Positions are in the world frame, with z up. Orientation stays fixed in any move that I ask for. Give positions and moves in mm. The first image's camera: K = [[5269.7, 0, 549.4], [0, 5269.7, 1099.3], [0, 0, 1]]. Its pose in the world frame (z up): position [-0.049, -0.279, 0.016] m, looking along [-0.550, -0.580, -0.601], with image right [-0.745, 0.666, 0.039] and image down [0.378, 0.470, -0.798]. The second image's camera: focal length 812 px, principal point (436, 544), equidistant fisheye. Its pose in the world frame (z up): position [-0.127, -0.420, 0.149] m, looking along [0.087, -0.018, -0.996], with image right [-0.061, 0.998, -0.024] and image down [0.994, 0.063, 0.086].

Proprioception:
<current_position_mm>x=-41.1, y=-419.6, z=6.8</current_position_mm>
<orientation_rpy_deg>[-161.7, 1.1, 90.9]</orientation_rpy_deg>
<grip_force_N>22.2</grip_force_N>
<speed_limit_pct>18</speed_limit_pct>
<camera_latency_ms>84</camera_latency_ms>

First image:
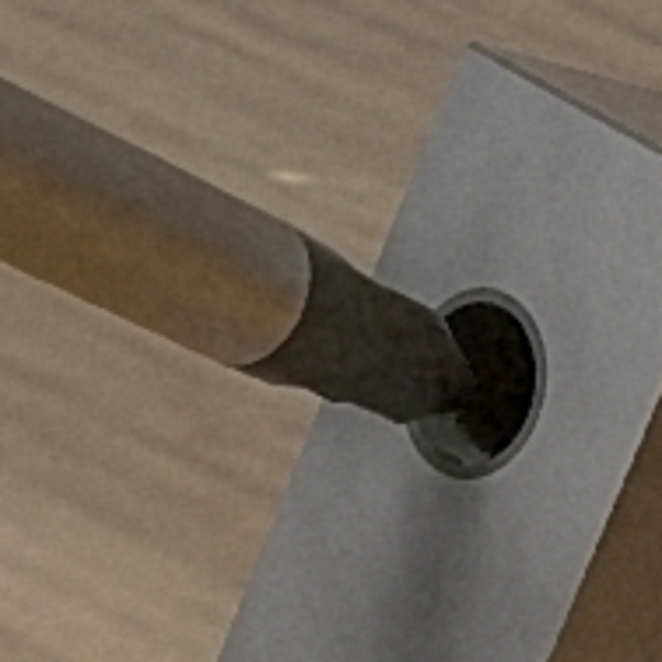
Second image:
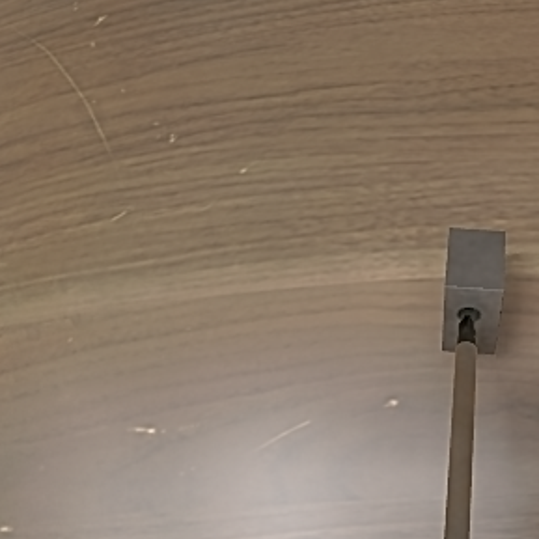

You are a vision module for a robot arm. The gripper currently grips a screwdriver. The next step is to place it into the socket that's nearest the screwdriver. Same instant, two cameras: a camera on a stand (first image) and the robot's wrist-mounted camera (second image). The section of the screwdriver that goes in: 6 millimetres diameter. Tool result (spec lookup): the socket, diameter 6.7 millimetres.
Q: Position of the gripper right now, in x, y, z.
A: x=-41.1, y=-419.6, z=6.8
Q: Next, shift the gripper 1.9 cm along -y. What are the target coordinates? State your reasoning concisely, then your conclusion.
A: Now at x=-41.1, y=-419.6, z=6.8
Move by x=0.0, y=-19.0, z=0.0
x: -41.1 + 0.0 = -41.1
y: -419.6 - 19.0 = -438.6
z: 6.8 + 0.0 = 6.8
=> x=-41.1, y=-438.6, z=6.8
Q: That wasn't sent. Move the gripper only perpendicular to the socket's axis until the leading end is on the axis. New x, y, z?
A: x=-41.4, y=-419.4, z=7.3
